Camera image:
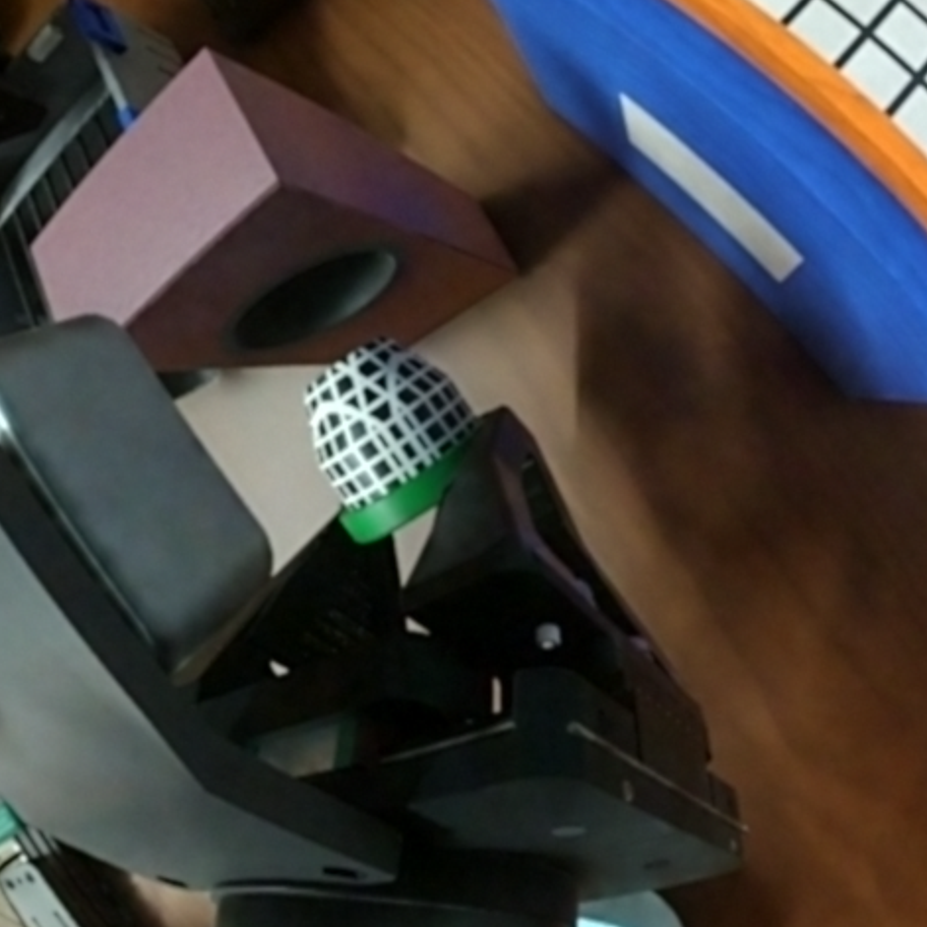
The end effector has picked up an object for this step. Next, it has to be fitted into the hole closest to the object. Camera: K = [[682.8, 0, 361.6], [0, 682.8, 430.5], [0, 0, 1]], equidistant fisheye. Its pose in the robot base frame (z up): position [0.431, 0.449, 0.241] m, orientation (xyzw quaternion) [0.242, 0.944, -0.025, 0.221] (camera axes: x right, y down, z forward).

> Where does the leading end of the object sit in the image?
(344, 363)

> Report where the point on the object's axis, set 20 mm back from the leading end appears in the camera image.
(390, 430)

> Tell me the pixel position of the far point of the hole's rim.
(327, 327)

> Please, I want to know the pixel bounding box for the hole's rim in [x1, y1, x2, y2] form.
[232, 251, 394, 349]

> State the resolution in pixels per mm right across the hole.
4.0

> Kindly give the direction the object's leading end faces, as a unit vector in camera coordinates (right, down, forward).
[-0.57, -0.82, -0.02]

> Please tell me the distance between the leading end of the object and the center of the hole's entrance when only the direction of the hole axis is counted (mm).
16.6

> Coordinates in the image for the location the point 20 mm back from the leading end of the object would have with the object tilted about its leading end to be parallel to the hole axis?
(381, 435)

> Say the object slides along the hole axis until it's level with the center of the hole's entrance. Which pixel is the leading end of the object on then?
(315, 307)

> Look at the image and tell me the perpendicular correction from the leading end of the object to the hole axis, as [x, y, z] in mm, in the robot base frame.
[-1.4, 0.0, 2.1]

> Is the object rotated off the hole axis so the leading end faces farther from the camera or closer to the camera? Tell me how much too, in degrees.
10° closer

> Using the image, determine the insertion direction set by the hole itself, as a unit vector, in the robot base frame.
[0.00, -1.00, 0.00]

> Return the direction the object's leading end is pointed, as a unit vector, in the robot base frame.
[0.06, -0.98, 0.21]

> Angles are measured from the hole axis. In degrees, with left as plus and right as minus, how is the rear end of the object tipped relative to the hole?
-8°

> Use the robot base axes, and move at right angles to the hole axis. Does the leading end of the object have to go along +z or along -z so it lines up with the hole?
+z

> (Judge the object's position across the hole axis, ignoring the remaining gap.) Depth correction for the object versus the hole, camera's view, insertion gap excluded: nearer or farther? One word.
nearer

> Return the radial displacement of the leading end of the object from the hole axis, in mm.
2.5
